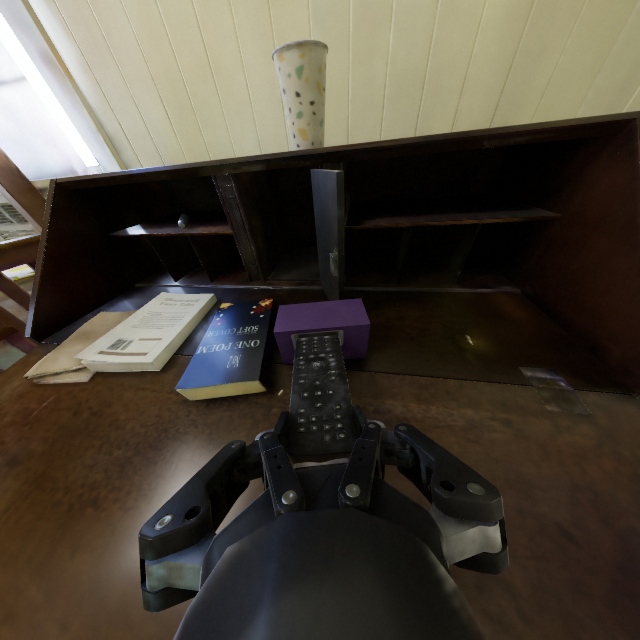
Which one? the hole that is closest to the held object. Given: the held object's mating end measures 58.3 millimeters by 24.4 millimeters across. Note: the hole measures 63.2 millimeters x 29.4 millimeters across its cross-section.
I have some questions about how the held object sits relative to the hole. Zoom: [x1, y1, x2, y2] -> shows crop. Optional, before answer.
[220, 280, 440, 500]
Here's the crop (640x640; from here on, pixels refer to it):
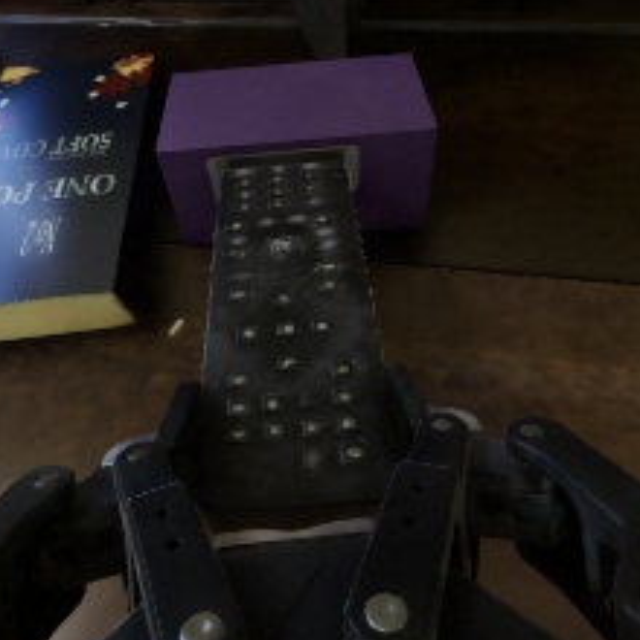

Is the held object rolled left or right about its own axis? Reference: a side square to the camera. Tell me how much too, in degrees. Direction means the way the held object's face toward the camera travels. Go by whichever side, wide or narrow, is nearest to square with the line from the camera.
left, 2°

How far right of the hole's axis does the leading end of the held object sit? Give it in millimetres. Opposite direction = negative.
0

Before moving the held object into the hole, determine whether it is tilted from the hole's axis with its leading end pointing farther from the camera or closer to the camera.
farther

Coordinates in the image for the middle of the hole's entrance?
(284, 175)

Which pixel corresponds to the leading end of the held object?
(284, 181)

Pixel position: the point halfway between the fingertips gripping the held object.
(294, 396)

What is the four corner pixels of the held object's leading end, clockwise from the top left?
(224, 168), (341, 158), (342, 193), (231, 202)

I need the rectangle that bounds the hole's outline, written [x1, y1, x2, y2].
[214, 148, 350, 201]

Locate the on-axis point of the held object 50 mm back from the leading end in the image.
(289, 267)

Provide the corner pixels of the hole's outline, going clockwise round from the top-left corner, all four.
(214, 159), (349, 148), (350, 190), (224, 201)

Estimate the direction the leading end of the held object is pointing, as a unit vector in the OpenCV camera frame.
[-0.04, -0.59, 0.80]

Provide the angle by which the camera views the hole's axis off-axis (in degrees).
47°

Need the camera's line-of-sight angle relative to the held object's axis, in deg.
43°

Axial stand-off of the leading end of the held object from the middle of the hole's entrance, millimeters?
6 mm

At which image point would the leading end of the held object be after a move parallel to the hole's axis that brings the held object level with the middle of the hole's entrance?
(284, 172)
